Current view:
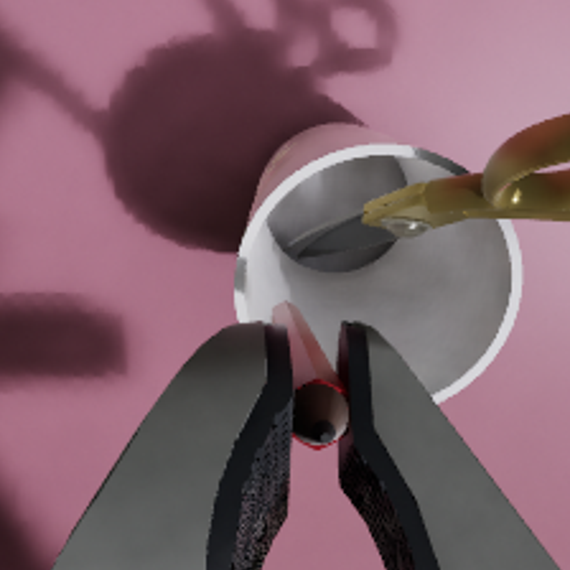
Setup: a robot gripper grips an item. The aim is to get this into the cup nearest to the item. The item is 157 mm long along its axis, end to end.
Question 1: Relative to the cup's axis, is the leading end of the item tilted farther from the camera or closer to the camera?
Farther
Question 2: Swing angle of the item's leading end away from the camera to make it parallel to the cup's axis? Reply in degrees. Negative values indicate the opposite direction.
-16
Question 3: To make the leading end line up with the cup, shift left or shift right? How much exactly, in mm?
27.5 mm right
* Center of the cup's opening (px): (377, 286)
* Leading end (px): (285, 316)
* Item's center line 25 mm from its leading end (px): (287, 324)
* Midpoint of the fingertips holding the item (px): (309, 309)
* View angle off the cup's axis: 21°
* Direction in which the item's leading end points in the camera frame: [0.03, 0.01, 1.00]
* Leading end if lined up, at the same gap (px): (382, 296)
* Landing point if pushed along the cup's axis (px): (283, 305)
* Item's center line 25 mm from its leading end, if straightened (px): (290, 351)
